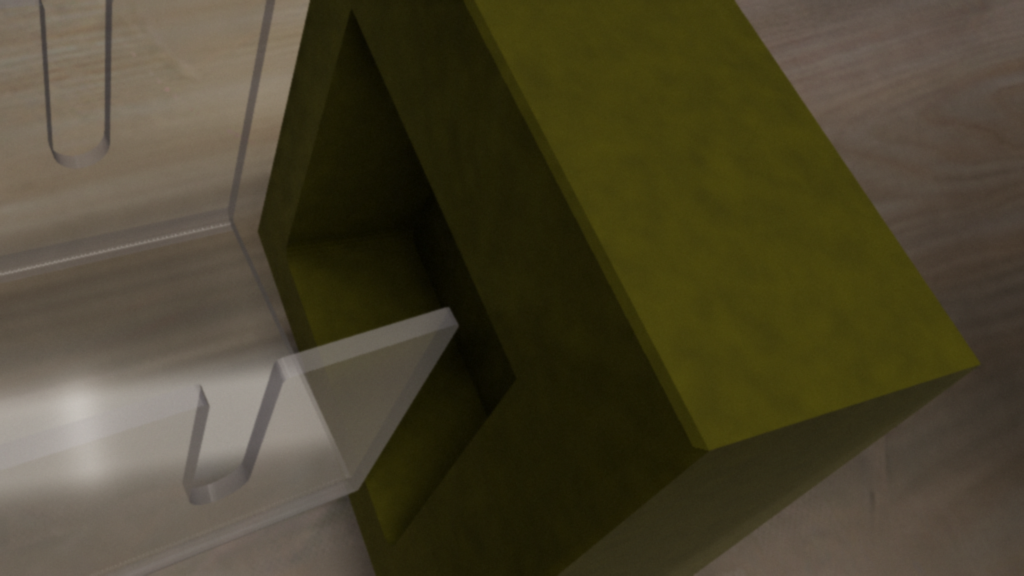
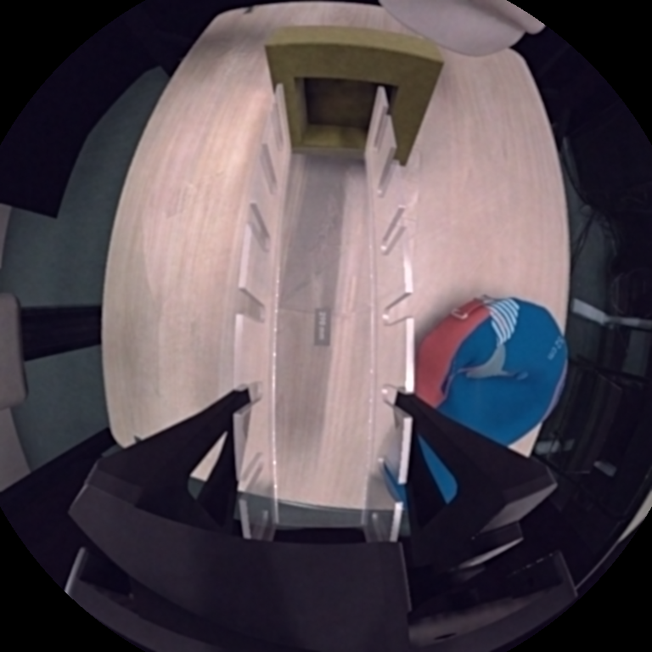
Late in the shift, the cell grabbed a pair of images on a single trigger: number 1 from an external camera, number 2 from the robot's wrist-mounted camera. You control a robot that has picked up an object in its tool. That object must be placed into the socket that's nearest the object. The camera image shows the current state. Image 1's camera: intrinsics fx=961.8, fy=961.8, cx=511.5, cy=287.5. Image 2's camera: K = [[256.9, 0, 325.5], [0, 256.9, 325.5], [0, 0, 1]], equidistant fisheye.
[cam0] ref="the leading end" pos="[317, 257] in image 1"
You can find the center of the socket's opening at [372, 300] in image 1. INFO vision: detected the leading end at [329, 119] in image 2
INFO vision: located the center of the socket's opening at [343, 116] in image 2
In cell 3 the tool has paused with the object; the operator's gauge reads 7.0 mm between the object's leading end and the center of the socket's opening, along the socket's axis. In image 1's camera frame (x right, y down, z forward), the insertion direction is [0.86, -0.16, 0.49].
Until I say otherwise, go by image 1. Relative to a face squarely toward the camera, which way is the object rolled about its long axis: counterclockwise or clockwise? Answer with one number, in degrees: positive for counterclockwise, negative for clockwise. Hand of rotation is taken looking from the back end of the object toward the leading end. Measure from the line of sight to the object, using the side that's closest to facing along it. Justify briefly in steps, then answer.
Across its leading end, its midline runs from [246, 111] to [398, 424]
Square to the camera, that would run from [266, 68] to [366, 440]
So it's rolled about 28° counterclockwise
Final answer: 28
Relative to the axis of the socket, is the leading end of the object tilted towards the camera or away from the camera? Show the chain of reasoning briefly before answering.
If it were straight, the object would be seen about 72° from end-on
It's seen about 69° from end-on
Its back end leans 72 - 69 = 3° towards the camera, so its leading end points away from the camera
Final answer: Away
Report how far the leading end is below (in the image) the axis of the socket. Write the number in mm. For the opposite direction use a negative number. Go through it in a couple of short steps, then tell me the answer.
Leading end at [317, 257], socket at [372, 300]
Gap along the axis ≈ 7.0 mm
Pushed straight in, it lands at [354, 251]
Its miss has a component of 51.1 px up in the image
Scale that way ≈ 5.64 px/mm
Offset = 51.1 / 5.64 = 9.1 mm
Final answer: -9.1
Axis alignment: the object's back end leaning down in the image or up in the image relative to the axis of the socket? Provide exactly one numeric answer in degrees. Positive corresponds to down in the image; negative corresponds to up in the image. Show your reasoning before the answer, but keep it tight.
Leading end at [317, 257]
30 mm back along its center line: [143, 301]
If it were straight, that would be at [138, 284]
The difference has a component of 17.9 px down in the image
At about 6.25 px/mm, that's 17.9 / 6.25 = 2.9 mm
Its back end leans asin(2.9 / 30) = 6° that way, so its leading end points up in the image
Final answer: 6
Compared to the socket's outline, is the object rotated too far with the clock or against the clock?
with
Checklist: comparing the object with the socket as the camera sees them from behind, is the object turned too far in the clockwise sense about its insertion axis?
Yes
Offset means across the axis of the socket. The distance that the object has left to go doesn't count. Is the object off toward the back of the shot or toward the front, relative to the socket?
Toward the back
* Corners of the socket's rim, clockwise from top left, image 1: [351, 7], [516, 378], [389, 551], [284, 253]
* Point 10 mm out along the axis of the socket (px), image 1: [317, 310]
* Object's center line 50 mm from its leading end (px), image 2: [328, 165]
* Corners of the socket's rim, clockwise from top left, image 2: [293, 76], [398, 86], [382, 152], [301, 144]
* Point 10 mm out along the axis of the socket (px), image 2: [342, 123]
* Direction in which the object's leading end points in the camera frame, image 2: [0.02, -0.99, 0.11]
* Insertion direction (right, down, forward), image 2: [0.13, -0.98, 0.12]
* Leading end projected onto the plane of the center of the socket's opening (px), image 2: [330, 114]
